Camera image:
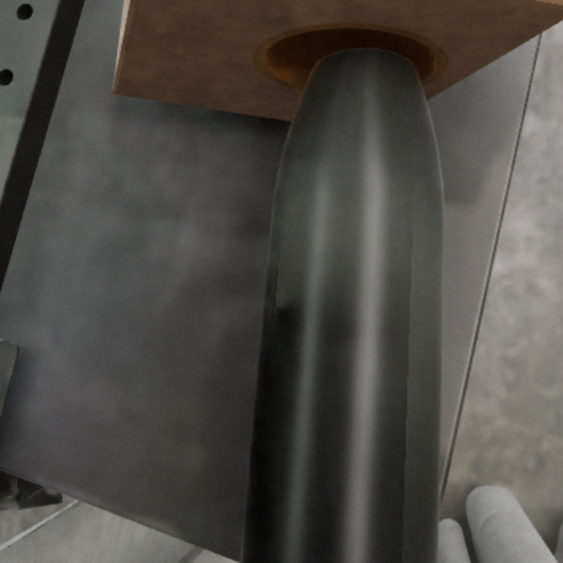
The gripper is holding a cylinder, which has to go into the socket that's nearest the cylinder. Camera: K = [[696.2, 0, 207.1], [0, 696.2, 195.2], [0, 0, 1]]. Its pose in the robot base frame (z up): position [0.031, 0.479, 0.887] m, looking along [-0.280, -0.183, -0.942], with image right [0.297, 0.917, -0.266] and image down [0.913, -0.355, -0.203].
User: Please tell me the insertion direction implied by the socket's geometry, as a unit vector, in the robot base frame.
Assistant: [-0.92, 0.40, 0.00]
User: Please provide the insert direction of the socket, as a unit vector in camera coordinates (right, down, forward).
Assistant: [0.10, -0.98, 0.18]
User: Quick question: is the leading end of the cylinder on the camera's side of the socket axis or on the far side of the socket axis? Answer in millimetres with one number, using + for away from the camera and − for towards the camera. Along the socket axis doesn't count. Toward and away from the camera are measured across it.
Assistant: -1
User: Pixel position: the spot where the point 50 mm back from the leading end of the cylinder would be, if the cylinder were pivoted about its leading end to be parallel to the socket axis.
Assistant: (351, 272)
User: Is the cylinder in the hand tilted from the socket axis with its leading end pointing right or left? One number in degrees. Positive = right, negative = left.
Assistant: 0
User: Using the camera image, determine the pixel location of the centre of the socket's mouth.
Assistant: (348, 64)
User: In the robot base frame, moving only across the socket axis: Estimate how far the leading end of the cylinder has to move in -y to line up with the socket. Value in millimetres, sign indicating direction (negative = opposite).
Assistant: +4
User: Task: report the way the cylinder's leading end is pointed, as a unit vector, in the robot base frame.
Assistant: [-0.92, 0.39, -0.07]
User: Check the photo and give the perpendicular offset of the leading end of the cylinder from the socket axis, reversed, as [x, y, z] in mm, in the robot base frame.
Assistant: [-1.6, -3.6, -0.2]
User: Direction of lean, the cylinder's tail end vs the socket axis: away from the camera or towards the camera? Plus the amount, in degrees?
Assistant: towards, 4°
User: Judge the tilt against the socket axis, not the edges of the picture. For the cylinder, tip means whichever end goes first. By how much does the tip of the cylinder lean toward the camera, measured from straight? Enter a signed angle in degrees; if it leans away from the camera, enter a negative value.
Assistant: -4°
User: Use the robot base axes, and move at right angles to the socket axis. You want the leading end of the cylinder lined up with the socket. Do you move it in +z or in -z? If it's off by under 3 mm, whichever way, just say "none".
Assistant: none
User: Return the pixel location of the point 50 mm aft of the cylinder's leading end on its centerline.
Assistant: (353, 270)
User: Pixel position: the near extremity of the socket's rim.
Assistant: (349, 28)
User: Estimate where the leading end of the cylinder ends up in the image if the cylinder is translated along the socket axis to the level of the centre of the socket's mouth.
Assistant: (364, 64)
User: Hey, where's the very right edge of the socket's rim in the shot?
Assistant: (436, 66)
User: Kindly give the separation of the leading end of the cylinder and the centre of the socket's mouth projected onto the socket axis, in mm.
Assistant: 1 mm
